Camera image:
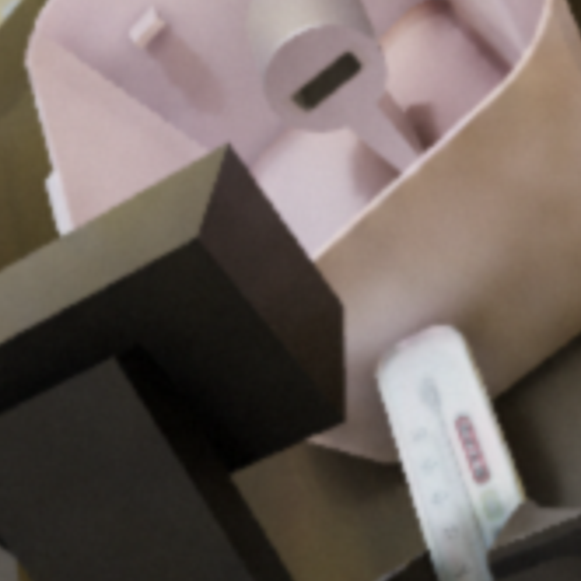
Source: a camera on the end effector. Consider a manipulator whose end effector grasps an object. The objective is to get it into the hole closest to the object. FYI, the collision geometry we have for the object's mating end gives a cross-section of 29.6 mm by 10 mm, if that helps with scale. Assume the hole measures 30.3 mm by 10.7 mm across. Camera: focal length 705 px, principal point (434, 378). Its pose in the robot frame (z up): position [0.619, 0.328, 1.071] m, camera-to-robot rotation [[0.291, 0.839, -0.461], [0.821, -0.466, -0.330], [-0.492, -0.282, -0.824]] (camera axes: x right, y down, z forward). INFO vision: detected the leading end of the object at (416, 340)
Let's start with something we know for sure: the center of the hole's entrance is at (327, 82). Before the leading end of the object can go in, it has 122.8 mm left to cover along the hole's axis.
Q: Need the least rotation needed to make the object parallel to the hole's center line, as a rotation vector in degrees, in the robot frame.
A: [0, -2, 1]

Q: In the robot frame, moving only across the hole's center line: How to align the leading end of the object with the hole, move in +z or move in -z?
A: +z

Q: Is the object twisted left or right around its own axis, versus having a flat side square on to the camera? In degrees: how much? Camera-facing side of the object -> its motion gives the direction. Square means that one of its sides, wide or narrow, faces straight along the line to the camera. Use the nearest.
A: left, 13.2°

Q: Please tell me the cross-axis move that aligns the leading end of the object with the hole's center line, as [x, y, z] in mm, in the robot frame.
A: [0.0, 0.9, 2.6]

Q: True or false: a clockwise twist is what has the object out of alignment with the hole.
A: True

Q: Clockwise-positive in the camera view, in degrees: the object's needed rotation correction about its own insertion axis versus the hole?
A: -9.7°

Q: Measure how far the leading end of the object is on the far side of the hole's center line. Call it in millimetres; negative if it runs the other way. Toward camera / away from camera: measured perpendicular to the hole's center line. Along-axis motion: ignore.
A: 2.8

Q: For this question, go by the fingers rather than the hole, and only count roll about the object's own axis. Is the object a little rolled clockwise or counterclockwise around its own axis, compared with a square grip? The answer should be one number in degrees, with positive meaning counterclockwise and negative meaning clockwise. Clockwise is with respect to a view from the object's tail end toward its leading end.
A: 0.0

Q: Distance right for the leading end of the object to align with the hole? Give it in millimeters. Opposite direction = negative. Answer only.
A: -0.2

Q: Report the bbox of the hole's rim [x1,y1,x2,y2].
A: [289, 49, 365, 113]

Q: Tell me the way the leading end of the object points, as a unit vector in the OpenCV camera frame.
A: [-0.29, -0.85, 0.43]

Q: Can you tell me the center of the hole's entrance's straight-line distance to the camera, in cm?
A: 30.3 cm

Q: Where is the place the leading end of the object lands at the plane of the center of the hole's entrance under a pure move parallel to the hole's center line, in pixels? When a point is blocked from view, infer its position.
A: (329, 88)
